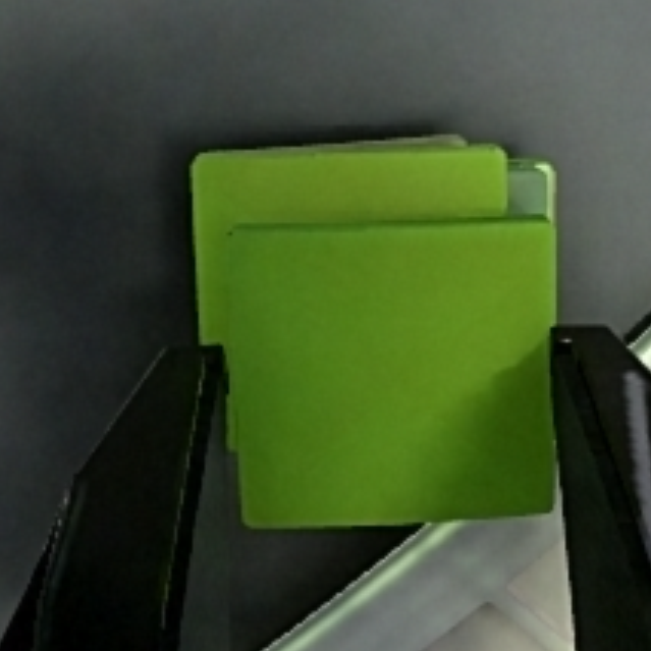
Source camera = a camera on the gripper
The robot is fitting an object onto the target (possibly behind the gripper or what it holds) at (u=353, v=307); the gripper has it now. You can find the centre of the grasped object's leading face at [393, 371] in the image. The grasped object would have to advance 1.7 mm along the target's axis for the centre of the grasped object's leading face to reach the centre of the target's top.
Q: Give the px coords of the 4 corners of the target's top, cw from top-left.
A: [188, 155], [507, 146], [511, 441], [207, 453]
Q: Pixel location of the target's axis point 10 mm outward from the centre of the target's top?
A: [356, 341]
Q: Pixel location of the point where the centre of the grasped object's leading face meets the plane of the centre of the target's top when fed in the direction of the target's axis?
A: [392, 364]
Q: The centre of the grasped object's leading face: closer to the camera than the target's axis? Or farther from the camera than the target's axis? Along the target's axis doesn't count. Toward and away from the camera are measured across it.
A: Farther
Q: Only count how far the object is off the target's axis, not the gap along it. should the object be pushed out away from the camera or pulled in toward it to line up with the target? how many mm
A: pulled in toward the camera, 6 mm
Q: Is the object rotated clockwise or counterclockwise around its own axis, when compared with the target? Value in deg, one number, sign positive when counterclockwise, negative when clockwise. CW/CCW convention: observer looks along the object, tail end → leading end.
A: 0
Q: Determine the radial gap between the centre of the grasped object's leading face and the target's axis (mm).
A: 6
